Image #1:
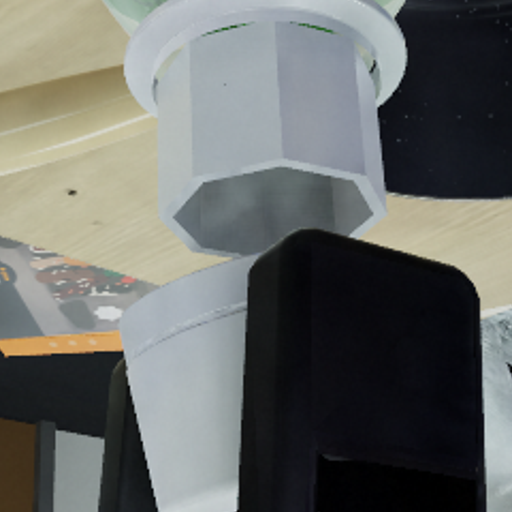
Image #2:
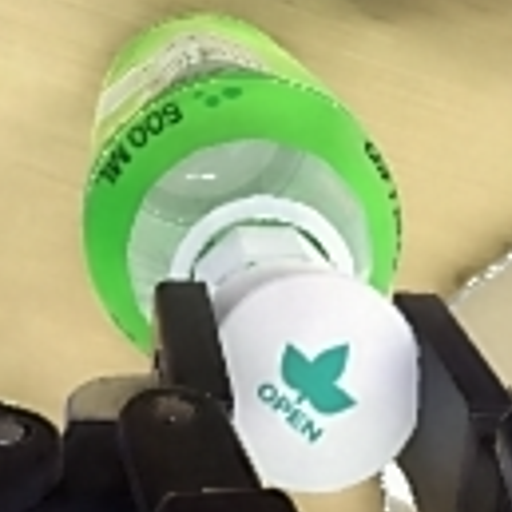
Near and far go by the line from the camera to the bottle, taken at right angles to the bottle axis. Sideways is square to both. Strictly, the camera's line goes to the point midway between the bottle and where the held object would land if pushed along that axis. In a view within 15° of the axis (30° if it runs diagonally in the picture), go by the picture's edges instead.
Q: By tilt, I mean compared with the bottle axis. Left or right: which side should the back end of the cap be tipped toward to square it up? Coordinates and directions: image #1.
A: Left

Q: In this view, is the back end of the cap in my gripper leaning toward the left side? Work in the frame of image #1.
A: No

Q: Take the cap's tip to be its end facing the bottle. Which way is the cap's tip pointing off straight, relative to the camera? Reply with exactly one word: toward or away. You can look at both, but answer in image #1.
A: toward

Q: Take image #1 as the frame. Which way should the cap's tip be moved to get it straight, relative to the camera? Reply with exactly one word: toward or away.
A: away

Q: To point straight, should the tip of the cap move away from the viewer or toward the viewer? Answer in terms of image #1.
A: away

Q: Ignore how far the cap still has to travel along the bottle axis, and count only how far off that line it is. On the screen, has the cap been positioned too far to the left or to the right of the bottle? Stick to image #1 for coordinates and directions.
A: It has been positioned too far to the left.
